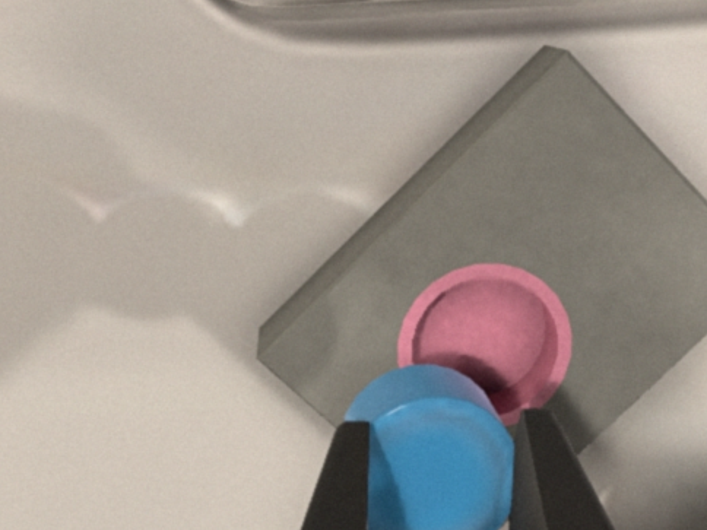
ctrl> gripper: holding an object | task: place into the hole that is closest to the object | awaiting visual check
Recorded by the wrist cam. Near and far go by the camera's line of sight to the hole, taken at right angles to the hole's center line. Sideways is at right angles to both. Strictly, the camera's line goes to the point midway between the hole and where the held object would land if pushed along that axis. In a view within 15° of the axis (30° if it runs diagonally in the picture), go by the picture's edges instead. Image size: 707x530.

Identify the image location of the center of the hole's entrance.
[485, 348]

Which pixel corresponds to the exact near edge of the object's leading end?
[389, 368]

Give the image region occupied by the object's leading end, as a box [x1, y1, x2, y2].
[339, 362, 496, 510]

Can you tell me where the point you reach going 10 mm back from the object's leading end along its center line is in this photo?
[431, 476]

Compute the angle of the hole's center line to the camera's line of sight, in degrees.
23 degrees

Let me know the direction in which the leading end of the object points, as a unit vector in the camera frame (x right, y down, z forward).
[-0.11, -0.21, 0.97]

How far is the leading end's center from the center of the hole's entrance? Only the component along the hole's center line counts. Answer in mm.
15 mm

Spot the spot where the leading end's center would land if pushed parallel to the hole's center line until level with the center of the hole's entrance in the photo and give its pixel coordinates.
[404, 388]

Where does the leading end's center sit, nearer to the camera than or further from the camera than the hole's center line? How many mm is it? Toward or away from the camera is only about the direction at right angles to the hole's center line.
further, 1 mm

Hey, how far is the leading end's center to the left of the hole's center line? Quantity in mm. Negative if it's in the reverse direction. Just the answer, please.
12

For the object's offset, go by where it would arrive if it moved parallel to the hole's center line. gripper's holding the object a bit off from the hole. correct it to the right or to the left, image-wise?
to the right

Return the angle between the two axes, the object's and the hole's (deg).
1 degree
